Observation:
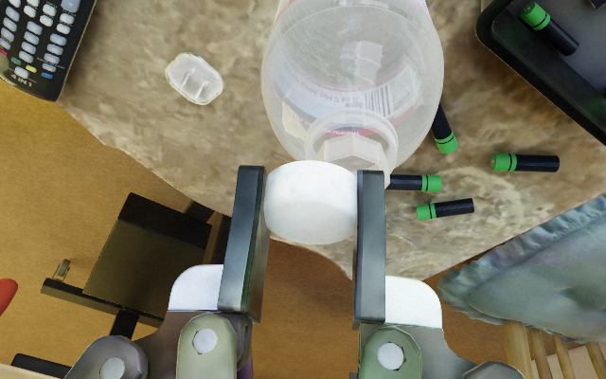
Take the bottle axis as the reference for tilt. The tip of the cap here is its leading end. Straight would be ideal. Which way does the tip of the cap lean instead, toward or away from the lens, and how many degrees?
Toward the lens, 11°
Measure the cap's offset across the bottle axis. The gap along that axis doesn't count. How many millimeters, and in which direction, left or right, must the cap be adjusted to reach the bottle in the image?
10.2 mm, right
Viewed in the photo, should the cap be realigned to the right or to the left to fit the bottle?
Right
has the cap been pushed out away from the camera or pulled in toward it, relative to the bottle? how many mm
pushed out away from the camera, 0.9 mm
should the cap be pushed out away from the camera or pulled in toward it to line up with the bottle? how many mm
pulled in toward the camera, 0.9 mm
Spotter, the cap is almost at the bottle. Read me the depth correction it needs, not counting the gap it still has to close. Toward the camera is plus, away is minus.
+0.9 mm
